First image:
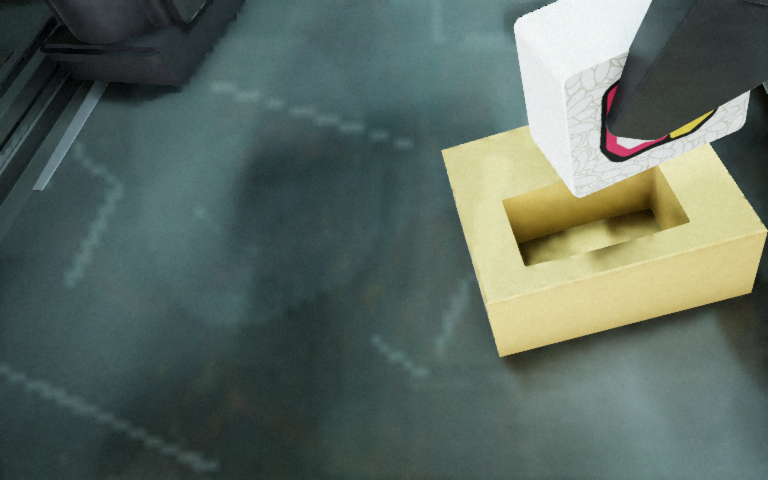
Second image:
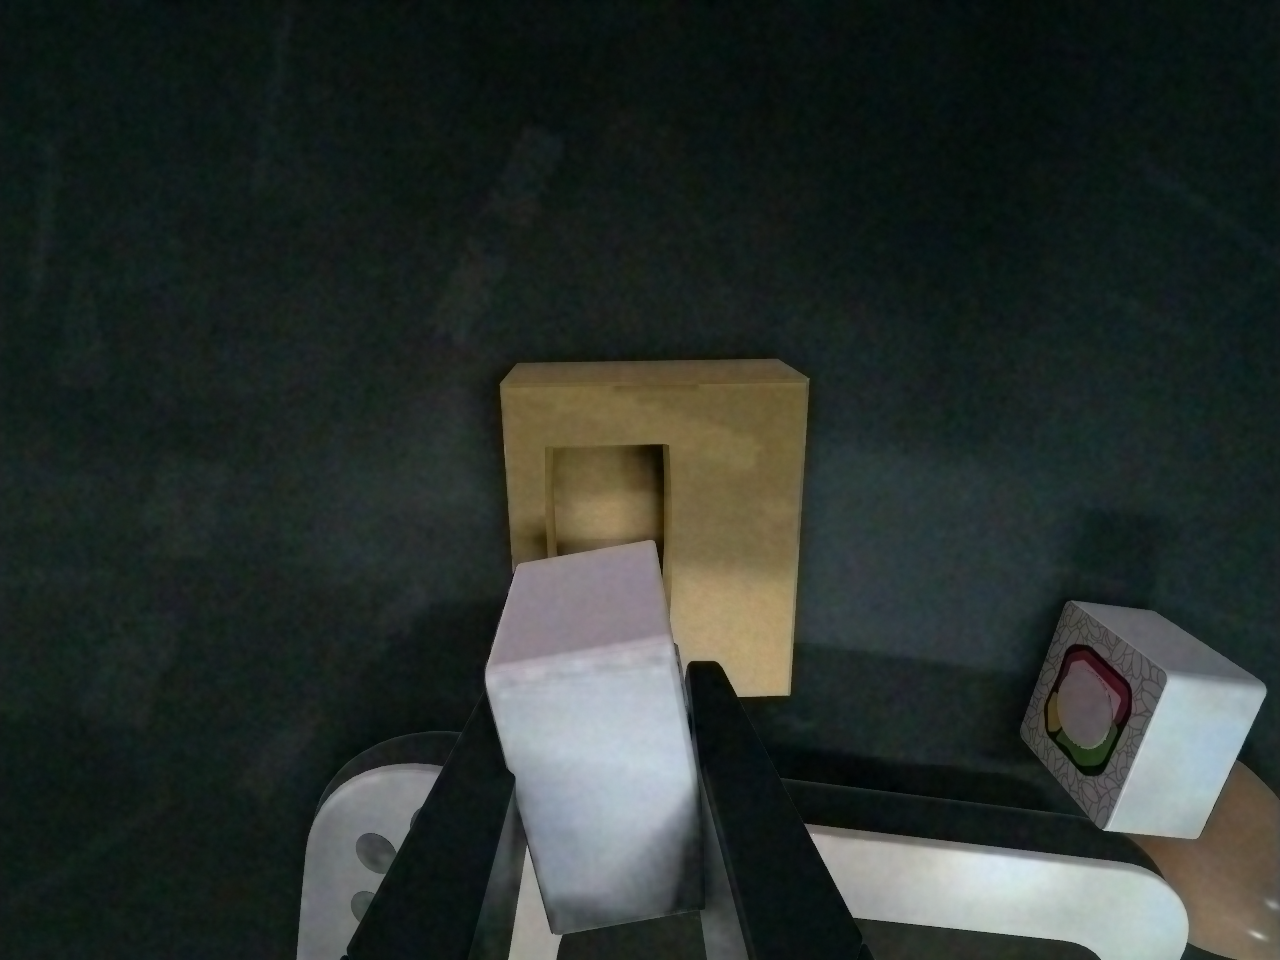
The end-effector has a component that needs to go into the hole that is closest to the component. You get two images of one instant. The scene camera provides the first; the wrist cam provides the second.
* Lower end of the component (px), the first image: [632, 134]
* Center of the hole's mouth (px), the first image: [591, 210]
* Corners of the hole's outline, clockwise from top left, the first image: [501, 198], [652, 156], [691, 223], [525, 268]
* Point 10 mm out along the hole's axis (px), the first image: [590, 181]
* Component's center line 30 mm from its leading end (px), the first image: [632, 9]
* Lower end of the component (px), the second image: [608, 657]
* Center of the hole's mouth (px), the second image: [609, 547]
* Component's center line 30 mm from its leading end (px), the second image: [609, 796]
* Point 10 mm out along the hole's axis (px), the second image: [609, 571]
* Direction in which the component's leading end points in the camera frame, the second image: [-0.05, -0.28, 0.96]
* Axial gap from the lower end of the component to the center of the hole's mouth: 21.2 mm
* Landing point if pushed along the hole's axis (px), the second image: [608, 594]
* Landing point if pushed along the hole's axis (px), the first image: [630, 201]
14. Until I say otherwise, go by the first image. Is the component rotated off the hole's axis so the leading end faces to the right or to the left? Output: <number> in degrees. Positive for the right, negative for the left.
1
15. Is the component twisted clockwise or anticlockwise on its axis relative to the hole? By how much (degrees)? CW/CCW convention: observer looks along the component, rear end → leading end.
Anticlockwise, 9°
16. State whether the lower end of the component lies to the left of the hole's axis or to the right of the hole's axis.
Right
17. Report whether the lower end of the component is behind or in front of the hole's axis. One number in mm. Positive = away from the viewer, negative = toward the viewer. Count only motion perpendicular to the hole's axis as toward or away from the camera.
2.6
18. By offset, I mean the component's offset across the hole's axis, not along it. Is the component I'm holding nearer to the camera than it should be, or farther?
It's farther than it should be.
